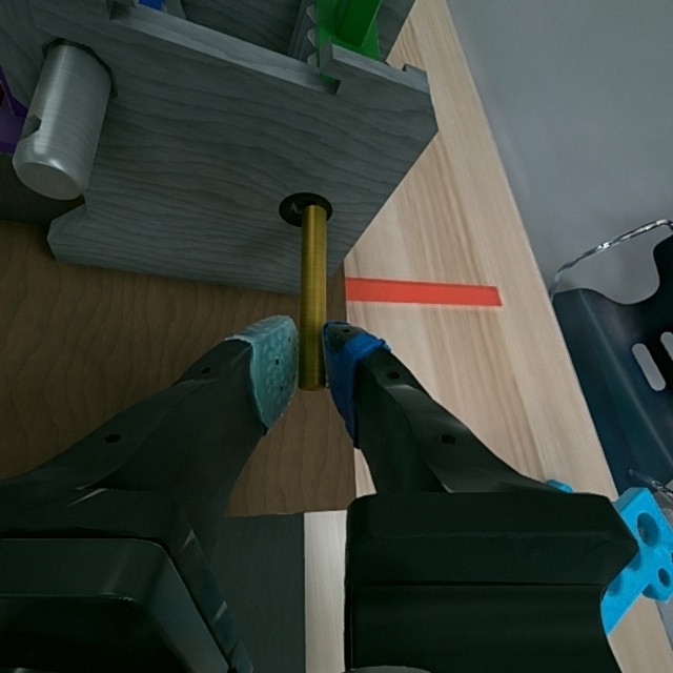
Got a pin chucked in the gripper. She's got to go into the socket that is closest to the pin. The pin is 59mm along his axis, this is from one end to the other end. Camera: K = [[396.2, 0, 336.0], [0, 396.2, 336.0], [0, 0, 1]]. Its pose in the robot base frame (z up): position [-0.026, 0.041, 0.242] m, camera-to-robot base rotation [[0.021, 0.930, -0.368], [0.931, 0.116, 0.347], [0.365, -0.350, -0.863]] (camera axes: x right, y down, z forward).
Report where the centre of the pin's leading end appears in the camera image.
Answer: (314, 211)
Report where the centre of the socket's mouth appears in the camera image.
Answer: (306, 210)
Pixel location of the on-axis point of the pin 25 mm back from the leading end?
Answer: (313, 279)
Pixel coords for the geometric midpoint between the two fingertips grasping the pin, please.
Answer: (313, 322)
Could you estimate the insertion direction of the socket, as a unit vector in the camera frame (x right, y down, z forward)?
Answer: [-0.02, -0.93, 0.36]
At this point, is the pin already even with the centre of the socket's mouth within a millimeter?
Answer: yes
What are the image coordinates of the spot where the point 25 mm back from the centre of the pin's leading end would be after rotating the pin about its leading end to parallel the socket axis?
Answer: (313, 277)
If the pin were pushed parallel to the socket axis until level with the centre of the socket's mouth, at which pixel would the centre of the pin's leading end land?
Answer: (314, 209)
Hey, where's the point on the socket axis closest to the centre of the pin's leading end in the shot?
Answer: (306, 212)
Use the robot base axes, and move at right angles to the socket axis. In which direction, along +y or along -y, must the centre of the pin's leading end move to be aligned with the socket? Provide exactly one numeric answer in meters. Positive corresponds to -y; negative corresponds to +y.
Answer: 0.0023
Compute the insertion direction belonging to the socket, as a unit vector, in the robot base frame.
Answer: [-1.00, 0.00, 0.01]
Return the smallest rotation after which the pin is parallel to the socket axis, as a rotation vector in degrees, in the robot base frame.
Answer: [0, -3, -1]
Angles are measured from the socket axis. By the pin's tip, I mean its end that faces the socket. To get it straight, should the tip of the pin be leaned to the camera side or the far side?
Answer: Lean it 3° to the far side.
